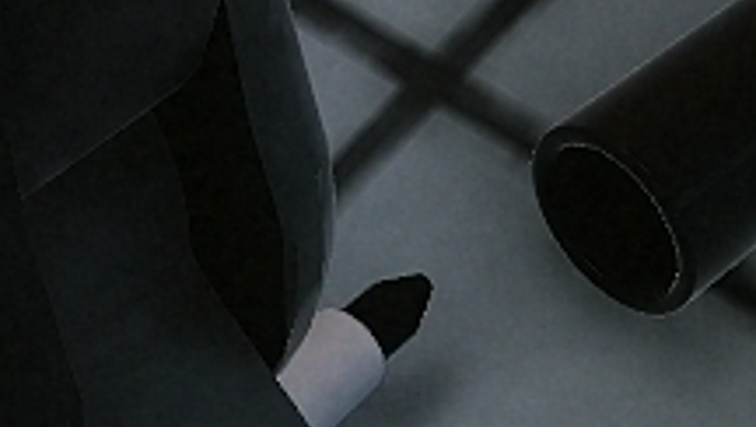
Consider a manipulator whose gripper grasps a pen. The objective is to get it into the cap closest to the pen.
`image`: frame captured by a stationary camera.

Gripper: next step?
Swing the pen's rear end 3° toward the top of the picture and 3° away from the viewer, pivoting on its leading end. Shift the pen 4 mm toward the bottom of the picture. Then push it straight in.
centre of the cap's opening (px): (608, 224)
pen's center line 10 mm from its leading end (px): (323, 369)
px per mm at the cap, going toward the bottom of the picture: 14.9
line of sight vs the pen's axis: 59°
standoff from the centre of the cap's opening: 13 mm
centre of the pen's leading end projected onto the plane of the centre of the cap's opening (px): (560, 181)
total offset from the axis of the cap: 5 mm
